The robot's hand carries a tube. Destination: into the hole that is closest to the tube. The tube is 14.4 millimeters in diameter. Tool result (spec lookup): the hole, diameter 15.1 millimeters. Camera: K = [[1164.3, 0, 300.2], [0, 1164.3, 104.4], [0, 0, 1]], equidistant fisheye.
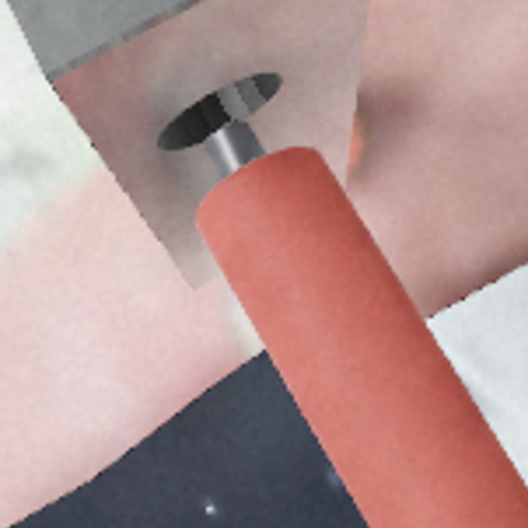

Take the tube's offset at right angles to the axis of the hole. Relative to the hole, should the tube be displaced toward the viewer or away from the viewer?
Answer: Away from the viewer
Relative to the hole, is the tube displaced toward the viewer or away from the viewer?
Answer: Toward the viewer
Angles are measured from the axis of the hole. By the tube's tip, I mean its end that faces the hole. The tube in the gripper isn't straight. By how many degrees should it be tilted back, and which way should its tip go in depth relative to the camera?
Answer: 7°, tip toward the camera
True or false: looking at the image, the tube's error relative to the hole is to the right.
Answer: False
